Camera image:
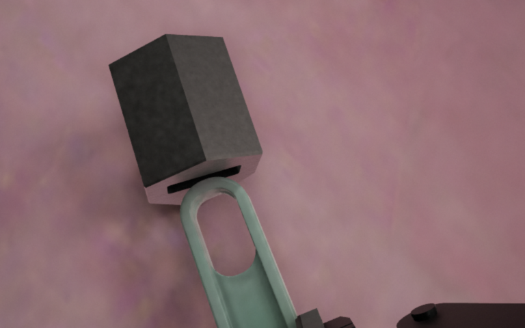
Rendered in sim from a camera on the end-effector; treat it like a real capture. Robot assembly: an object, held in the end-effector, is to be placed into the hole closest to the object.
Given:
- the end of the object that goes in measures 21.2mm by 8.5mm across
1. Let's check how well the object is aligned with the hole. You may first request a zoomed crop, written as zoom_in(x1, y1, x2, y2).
zoom_in(90, 68, 350, 328)
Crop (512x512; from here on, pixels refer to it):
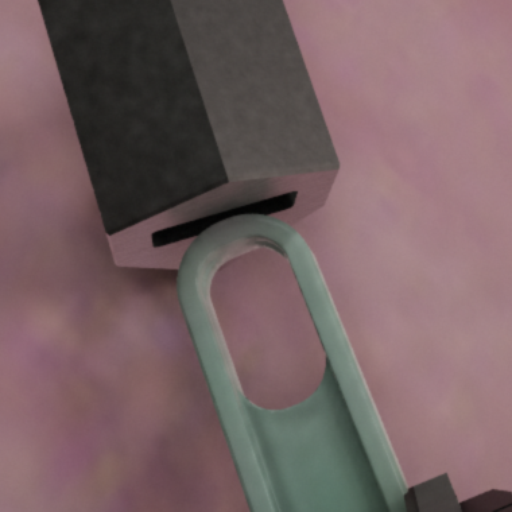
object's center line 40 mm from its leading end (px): [322, 478]
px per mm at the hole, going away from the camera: 1.6

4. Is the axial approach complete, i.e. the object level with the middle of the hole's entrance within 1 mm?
yes
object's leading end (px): [227, 225]
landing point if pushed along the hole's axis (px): [226, 220]
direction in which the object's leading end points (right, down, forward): [-0.36, -0.89, 0.28]

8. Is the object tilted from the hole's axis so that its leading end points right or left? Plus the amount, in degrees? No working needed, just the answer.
left, 3°

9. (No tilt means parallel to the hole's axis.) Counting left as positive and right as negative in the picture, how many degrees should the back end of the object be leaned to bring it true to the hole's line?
3°

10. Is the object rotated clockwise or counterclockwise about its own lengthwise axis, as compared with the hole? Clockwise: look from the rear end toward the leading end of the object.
counterclockwise
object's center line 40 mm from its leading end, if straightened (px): [310, 483]

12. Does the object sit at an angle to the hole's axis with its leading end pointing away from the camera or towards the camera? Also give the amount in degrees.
away, 3°
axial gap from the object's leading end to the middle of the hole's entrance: 0.8 mm
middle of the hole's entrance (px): [224, 219]
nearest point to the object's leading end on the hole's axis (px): [226, 224]
